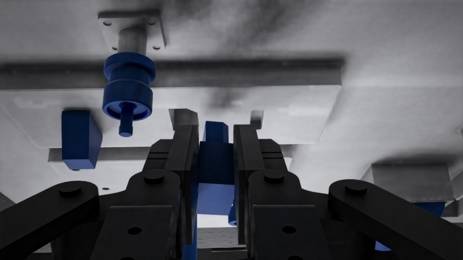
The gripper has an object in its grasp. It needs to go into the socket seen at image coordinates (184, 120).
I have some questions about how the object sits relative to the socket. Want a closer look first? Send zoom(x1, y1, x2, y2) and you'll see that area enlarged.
zoom(130, 40, 330, 240)
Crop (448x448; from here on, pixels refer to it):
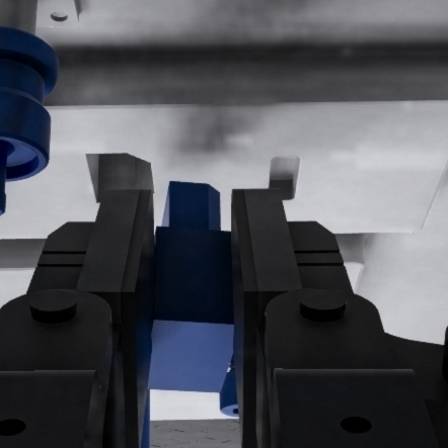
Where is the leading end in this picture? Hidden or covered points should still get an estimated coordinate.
(189, 213)
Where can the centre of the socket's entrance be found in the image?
(120, 180)
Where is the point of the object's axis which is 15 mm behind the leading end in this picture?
(189, 294)
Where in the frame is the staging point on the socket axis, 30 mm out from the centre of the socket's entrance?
(117, 354)
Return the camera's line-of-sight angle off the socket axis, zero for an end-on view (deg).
64
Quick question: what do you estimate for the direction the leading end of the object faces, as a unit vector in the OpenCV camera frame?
[-0.02, -0.81, 0.59]
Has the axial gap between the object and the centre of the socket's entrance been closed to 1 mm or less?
no
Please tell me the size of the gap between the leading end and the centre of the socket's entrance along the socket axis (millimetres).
9
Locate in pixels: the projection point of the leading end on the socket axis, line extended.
(119, 229)
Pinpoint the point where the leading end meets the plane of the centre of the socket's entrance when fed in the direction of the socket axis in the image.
(188, 163)
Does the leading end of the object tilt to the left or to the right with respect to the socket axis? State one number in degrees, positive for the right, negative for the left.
1
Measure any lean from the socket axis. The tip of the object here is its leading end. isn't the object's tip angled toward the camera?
no
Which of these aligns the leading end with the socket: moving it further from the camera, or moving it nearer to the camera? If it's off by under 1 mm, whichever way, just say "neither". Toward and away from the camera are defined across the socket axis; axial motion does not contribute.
further
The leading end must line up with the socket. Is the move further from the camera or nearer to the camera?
further
